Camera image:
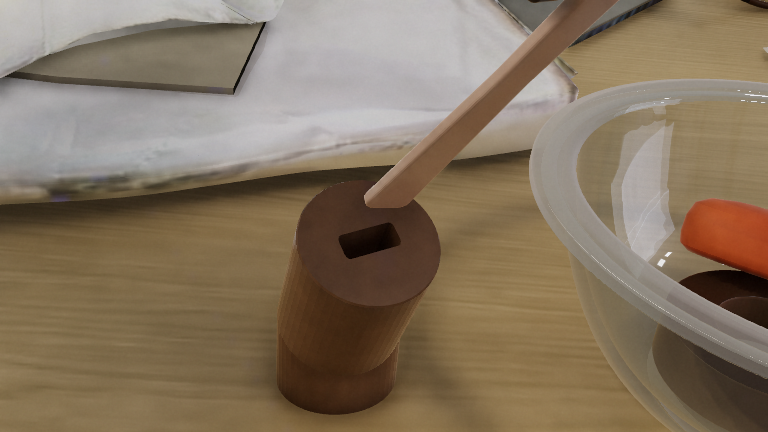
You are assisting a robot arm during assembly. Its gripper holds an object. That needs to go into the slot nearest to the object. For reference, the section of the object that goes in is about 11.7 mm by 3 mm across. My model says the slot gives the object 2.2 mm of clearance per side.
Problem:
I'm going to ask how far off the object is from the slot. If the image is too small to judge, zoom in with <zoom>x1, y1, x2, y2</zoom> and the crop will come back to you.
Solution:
<zoom>260, 20, 520, 280</zoom>
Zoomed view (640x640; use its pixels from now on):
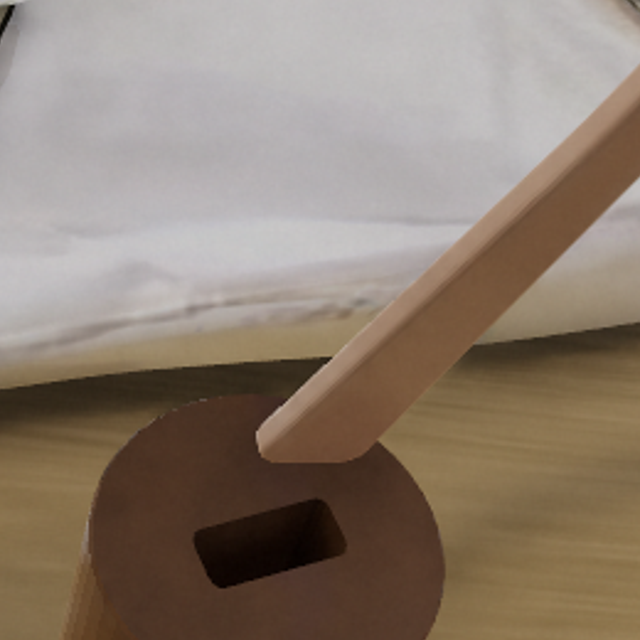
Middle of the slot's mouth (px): (270, 542)
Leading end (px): (301, 451)
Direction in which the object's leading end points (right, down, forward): [-0.42, 0.39, 0.82]
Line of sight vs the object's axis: 36°
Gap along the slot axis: 16.9 mm
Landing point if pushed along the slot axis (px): (267, 537)
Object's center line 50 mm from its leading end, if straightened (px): (431, 115)
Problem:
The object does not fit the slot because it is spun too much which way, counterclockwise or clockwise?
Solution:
clockwise
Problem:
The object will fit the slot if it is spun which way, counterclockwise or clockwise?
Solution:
counterclockwise
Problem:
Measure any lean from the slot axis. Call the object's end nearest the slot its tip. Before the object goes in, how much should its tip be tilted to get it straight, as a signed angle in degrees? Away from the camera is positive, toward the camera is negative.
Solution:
-2°
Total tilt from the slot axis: 14°
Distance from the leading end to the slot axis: 0.7 mm
